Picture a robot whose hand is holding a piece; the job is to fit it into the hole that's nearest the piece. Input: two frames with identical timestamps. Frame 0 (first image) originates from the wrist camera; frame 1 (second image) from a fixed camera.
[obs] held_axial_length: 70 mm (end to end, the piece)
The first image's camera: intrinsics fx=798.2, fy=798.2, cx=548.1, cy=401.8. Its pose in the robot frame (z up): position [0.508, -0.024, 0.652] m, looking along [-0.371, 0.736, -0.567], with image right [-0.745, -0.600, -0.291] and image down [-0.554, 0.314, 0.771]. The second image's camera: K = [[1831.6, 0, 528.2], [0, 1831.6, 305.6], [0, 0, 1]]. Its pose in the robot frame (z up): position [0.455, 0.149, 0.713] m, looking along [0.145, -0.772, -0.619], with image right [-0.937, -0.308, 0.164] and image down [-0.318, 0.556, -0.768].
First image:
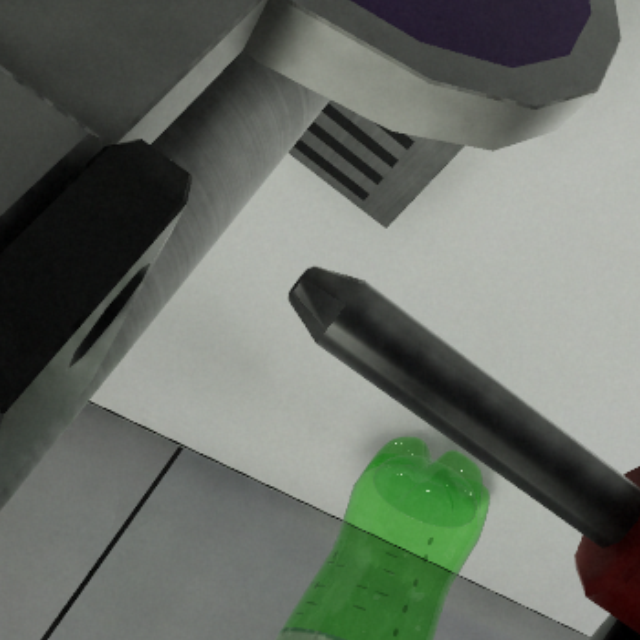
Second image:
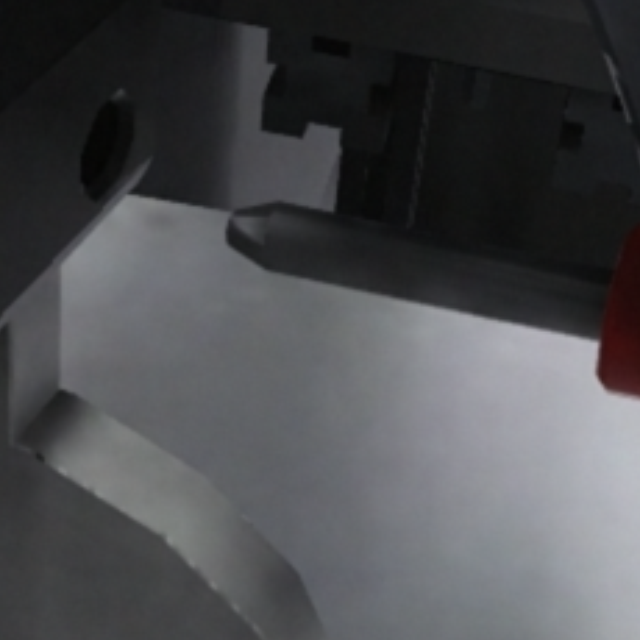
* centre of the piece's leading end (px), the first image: (298, 280)
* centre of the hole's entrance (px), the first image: (105, 311)
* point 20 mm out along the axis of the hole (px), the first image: (336, 456)
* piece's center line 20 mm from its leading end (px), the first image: (498, 427)
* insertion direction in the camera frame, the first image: [-0.75, -0.55, -0.37]
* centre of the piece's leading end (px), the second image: (230, 228)
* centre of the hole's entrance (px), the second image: (104, 145)
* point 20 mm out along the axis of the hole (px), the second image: (326, 220)
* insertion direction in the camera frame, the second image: [-0.94, -0.32, 0.15]
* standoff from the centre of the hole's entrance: 0.0095 m
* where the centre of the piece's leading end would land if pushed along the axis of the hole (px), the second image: (132, 194)
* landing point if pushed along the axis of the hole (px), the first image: (188, 202)
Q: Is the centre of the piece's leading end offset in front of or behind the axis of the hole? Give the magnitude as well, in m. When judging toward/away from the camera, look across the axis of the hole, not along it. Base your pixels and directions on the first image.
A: 0.0005 m in front
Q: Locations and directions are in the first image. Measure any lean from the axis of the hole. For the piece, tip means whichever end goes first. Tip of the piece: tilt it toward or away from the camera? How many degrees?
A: Toward, 6.7°
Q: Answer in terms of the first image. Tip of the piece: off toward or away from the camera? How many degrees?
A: Away, 6.7°
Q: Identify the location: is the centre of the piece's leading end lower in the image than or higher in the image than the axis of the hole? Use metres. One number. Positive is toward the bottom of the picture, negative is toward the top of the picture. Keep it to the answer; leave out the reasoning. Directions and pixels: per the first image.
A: -0.0100
